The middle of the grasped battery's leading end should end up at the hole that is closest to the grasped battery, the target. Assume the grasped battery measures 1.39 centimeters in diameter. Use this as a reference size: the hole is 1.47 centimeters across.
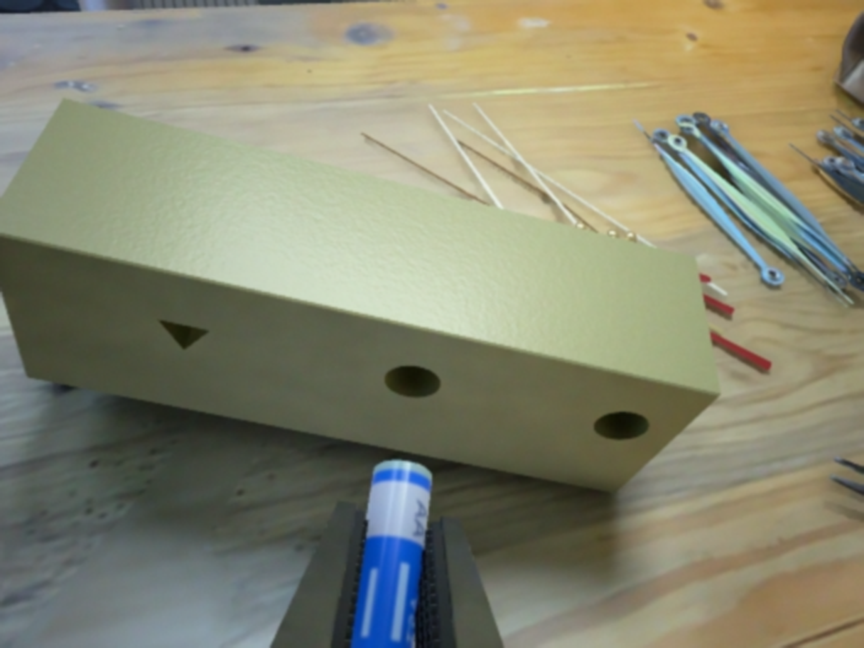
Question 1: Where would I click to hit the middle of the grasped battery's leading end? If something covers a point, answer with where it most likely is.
(403, 471)
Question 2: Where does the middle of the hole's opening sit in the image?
(412, 382)
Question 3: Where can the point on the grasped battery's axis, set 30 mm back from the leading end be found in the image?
(385, 600)
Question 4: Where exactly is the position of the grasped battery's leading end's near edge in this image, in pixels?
(404, 459)
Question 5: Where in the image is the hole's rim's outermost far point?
(410, 397)
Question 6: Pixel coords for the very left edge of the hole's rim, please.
(384, 378)
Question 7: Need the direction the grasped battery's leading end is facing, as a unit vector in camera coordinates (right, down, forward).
[0.11, -0.82, 0.56]
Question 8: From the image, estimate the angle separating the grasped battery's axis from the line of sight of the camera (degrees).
67°
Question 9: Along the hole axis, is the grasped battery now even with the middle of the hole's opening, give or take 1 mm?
no
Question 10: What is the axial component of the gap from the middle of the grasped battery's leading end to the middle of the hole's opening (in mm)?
26 mm
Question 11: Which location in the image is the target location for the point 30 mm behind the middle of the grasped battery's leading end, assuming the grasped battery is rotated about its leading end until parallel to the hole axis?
(389, 597)
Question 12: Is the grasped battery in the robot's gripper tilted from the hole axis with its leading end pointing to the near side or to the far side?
near side
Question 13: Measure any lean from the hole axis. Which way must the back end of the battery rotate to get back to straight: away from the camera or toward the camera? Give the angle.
Toward the camera, 4°
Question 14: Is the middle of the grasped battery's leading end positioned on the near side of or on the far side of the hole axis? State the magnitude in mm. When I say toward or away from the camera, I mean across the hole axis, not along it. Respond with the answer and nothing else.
0 mm
